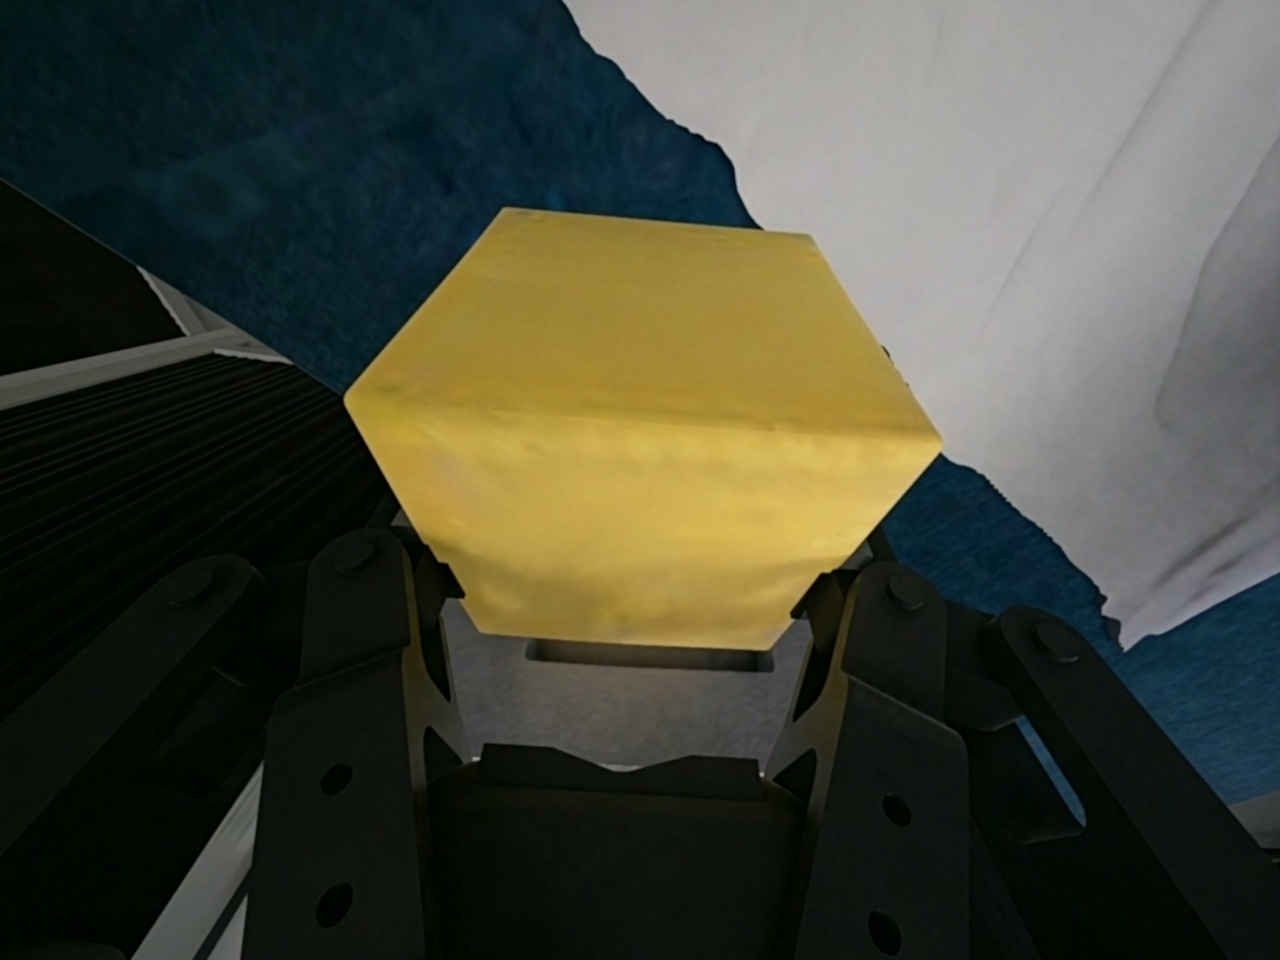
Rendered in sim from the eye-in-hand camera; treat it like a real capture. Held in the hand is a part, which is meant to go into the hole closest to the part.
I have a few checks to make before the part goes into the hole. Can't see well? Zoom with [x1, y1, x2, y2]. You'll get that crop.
[160, 140, 940, 920]
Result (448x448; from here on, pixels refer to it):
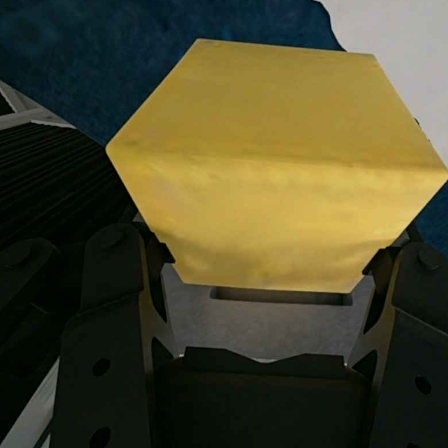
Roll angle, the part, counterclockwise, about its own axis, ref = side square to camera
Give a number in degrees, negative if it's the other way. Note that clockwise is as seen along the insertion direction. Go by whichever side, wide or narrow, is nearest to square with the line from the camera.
1
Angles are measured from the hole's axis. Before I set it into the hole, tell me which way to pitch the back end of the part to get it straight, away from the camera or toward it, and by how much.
Toward the camera by 8°
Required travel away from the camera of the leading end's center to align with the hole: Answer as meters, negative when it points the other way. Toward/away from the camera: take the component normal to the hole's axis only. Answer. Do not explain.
0.0045
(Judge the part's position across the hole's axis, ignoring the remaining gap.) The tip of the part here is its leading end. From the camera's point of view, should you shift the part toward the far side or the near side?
The far side
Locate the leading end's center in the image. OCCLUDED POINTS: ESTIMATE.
[271, 221]
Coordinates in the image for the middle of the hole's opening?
[283, 236]
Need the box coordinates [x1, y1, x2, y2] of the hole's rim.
[209, 182, 353, 307]
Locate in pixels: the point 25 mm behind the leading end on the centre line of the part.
[274, 188]
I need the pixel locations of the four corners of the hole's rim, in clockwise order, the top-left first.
[230, 182], [339, 189], [353, 307], [209, 299]
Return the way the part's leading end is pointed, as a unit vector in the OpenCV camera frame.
[-0.07, 0.66, 0.75]
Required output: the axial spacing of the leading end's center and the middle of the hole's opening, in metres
0.0261
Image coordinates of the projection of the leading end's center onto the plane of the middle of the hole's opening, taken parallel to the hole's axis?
[269, 241]
